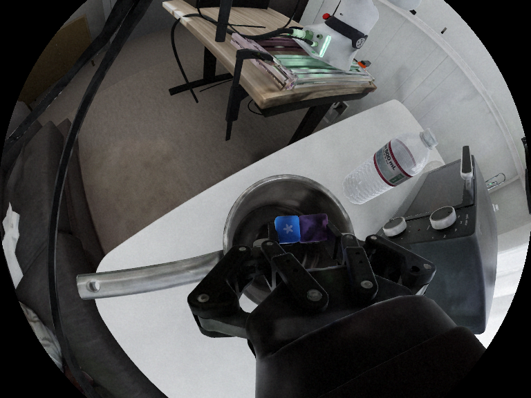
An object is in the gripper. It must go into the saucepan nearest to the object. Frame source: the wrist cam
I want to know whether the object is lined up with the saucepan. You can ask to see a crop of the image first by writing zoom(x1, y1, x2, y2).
zoom(110, 108, 400, 398)
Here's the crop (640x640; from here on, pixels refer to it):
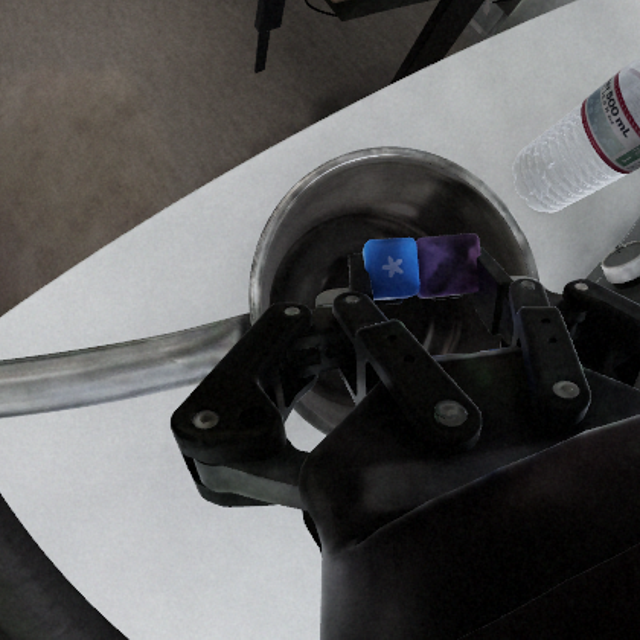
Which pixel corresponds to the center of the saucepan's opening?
(417, 294)
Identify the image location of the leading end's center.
(412, 274)
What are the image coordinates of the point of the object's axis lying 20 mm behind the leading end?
(420, 267)
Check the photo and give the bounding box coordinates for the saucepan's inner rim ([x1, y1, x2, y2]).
[260, 153, 536, 446]
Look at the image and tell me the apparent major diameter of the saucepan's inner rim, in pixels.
294
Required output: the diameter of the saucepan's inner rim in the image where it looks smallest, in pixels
274
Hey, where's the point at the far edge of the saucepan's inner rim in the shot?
(526, 249)
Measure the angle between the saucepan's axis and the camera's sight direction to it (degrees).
25
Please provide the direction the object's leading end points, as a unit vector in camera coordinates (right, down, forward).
[0.00, 0.30, 0.95]
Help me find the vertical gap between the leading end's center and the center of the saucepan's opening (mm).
8.4
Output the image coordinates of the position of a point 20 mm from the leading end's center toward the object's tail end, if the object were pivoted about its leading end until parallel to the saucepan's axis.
(431, 265)
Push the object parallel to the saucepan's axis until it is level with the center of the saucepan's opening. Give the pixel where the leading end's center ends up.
(405, 277)
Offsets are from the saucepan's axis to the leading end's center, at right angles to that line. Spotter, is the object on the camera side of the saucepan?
Yes
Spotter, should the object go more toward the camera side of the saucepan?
No
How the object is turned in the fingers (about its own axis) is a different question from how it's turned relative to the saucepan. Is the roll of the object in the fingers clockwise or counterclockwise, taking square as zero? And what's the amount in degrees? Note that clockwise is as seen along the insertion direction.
1° counterclockwise
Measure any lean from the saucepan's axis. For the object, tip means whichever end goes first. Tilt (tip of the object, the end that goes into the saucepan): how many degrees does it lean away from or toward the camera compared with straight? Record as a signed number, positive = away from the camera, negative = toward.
14°
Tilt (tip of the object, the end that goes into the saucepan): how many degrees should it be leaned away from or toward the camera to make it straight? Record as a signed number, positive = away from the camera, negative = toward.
-14°
